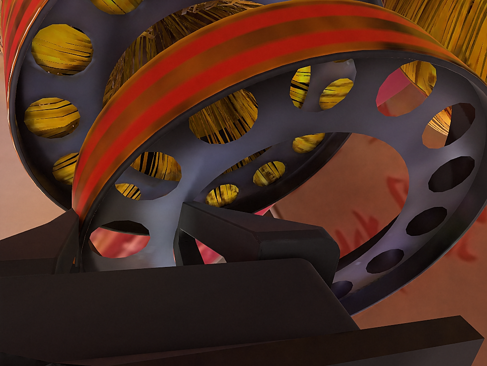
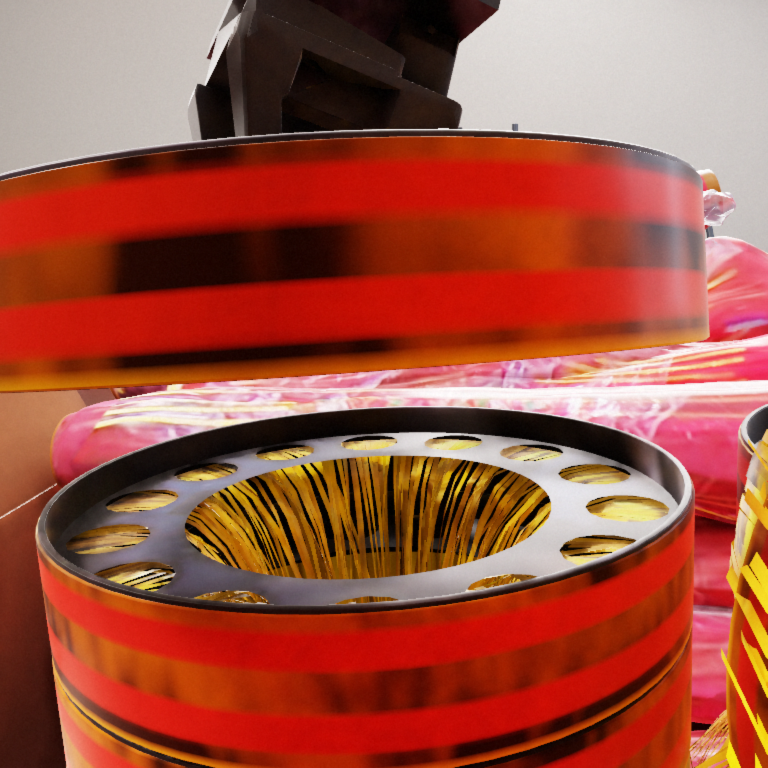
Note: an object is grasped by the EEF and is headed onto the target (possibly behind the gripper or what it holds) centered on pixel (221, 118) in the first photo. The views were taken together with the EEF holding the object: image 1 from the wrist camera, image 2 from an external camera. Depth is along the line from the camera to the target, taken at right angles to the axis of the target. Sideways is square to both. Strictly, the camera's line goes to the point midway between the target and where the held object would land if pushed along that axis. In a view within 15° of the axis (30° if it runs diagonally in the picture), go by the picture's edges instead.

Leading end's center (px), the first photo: (277, 190)
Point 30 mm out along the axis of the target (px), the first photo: (246, 165)
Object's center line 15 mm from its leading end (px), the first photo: (289, 215)
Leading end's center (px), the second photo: (331, 361)
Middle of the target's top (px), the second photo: (366, 469)
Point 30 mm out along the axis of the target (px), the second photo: (359, 360)
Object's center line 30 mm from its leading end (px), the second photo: (322, 233)
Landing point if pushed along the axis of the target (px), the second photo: (341, 495)
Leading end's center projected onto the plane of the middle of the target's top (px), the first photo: (248, 139)

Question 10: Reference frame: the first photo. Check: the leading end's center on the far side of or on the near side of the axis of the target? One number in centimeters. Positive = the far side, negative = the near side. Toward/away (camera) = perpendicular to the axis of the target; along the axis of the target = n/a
2.12

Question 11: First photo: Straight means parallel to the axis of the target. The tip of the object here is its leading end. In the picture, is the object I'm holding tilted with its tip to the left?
No

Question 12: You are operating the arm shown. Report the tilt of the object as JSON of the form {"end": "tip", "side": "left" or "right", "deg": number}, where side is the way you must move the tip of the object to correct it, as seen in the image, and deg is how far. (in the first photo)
{"end": "tip", "side": "left", "deg": 4.3}

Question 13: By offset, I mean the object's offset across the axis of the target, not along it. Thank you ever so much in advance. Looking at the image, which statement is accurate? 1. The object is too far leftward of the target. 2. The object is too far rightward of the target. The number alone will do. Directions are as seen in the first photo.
2

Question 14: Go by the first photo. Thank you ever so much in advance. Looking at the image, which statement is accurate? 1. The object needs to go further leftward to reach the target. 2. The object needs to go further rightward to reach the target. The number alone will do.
1

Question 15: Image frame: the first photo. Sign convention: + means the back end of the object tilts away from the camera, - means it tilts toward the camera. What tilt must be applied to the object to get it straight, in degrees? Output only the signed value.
+5.6

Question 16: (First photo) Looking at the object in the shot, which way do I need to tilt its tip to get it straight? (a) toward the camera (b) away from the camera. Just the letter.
a
